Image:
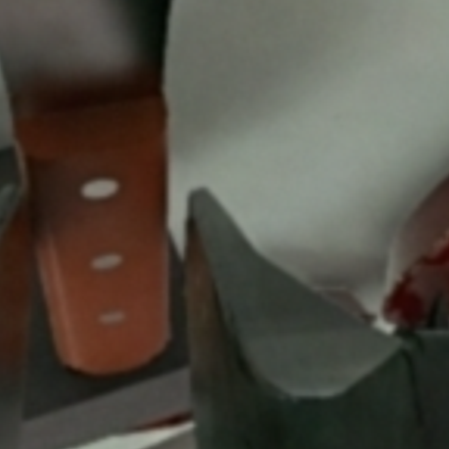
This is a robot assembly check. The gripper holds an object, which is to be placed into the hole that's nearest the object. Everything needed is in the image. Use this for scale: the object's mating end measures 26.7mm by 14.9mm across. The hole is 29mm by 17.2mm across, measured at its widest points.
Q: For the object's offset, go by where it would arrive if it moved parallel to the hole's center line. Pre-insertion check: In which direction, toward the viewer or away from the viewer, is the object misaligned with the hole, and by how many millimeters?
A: Toward the viewer, 4 mm

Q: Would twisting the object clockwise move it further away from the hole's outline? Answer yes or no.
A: Yes

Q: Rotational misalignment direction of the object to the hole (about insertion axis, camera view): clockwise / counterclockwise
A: clockwise

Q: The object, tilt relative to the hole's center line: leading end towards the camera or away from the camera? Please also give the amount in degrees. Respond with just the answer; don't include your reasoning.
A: 1 degree towards

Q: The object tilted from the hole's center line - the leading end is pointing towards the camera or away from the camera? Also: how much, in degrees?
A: 1 degree towards
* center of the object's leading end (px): (111,343)
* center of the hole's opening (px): (111,331)
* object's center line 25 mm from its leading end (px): (108,311)
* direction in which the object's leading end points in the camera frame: [-0.02, 0.48, 0.88]

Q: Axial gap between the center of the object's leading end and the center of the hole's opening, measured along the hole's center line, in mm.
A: Can't tell exactly at this size: probably 0 to 15 mm. A closer look would settle it.
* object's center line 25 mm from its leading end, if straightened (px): (108,312)
